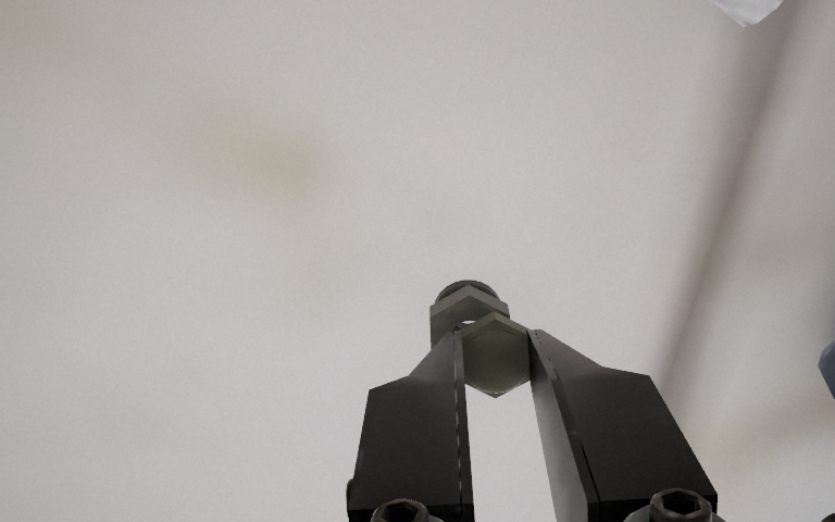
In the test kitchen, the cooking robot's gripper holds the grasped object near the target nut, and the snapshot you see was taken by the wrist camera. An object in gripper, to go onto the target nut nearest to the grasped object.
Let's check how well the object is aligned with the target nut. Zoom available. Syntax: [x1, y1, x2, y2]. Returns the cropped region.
[390, 190, 620, 420]
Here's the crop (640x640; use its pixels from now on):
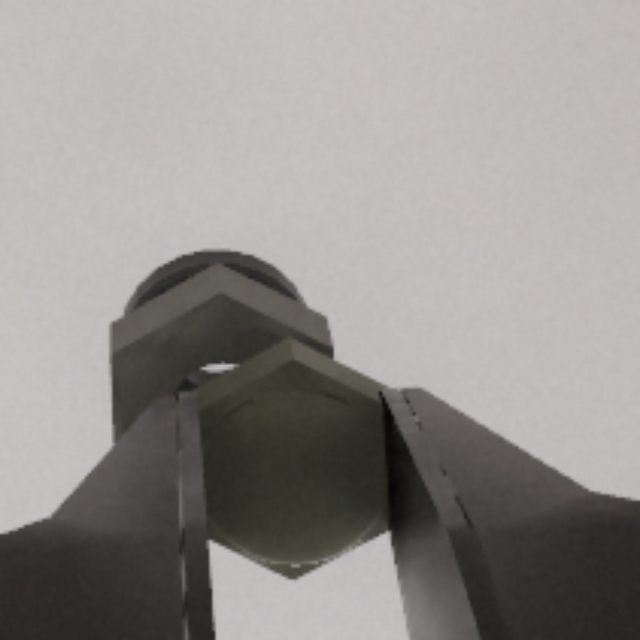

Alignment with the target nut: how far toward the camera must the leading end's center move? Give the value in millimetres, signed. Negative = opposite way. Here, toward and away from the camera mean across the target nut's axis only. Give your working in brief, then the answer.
Leading end at (288, 442), target nut at (224, 415)
Gap along the axis ≈ 1.9 mm
Pushed straight on, it lands at (286, 428)
Its miss has a component of 21.5 px away from the camera
Scale that way ≈ 14.3 px/mm
Offset = 21.5 / 14.3 = 1.5 mm
Final answer: +1.5

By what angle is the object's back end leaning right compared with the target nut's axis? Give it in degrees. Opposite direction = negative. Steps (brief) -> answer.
Leading end at (288, 442)
10 mm back along its center line: (301, 520)
If it were straight, that would be at (301, 520)
The difference has a component of 0.0 px left
At about 17.32 px/mm, that's 0.0 / 17.32 = 0.0 mm
Its back end leans asin(0.0 / 10) = 0° that way
Final answer: 0

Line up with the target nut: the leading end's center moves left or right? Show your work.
Leading end at (288, 442), target nut at (224, 415)
Gap along the axis ≈ 1.9 mm
Pushed straight on, it lands at (286, 428)
Its miss has a component of 59.5 px right
Scale that way ≈ 15.94 px/mm
Offset = 59.5 / 15.94 = 3.7 mm
Final answer: left
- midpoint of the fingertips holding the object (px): (287, 426)
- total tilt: 0 degrees
